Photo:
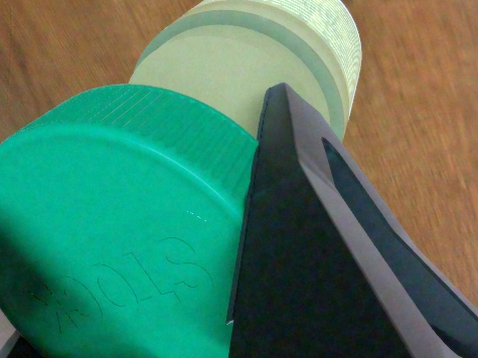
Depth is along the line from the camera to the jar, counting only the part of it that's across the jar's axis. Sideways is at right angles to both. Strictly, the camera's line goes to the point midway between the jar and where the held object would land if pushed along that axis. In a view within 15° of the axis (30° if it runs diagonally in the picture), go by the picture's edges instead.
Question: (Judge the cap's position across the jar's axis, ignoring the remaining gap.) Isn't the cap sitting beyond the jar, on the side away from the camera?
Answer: Yes

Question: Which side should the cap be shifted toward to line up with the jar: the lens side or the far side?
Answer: the lens side

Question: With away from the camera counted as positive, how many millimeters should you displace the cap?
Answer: -3 mm

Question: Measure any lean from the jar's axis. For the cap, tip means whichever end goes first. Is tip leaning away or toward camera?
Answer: away
